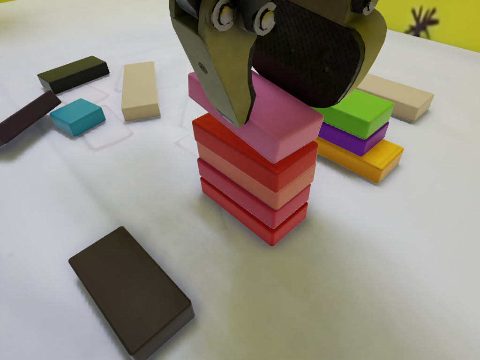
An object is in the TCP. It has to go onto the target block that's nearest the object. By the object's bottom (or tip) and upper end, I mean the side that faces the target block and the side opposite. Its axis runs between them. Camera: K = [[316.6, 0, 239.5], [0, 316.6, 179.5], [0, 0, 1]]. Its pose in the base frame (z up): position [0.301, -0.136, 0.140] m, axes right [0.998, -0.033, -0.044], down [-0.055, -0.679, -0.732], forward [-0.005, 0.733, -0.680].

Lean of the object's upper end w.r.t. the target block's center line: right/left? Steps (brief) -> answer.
Bottom at [249, 116]
10 mm back along its center line: [252, 98]
If it were straight, that would be at [249, 97]
The difference has a component of 3.0 px right
At about 2.23 px/mm, that's 3.0 / 2.23 = 1.3 mm
Its upper end leans asin(1.3 / 10) = 7° that way, so its bottom points left
So: Right
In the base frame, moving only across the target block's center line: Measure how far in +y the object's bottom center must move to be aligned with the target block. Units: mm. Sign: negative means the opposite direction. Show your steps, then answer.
Move right ≈ 0.5 mm, along [1.00, -0.04, 0.00]
Move away from the camera ≈ -0.3 mm, along [0.04, 1.00, 0.00]
y: 0.5 × -0.04 + -0.3 × 1.0 = -0.3 mm
So: -0.3
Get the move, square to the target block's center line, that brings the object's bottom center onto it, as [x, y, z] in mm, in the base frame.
[0.5, -0.3, 0.0]
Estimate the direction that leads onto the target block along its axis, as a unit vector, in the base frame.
[0.00, 0.00, -1.00]
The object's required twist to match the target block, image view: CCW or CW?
CCW
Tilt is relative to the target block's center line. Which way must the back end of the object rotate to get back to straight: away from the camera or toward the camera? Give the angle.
Away from the camera, 4°
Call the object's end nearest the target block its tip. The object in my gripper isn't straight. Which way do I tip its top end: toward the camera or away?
Away from the camera.
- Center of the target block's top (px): [251, 130]
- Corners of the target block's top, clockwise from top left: [189, 120], [232, 99], [320, 142], [276, 174]
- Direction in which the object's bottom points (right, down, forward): [-0.09, 0.68, 0.73]
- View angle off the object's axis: 54°
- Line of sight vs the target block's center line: 56°
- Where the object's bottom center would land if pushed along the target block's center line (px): [250, 130]
